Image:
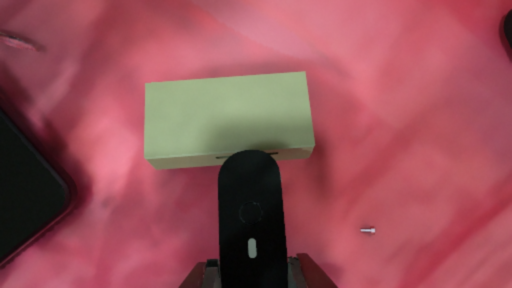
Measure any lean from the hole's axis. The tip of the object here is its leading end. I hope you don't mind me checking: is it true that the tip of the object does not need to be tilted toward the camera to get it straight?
No
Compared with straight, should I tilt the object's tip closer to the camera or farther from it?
Closer to the camera.
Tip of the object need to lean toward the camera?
Yes
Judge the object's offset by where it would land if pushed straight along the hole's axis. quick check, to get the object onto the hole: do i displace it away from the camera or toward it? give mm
away from the camera, 8.3 mm
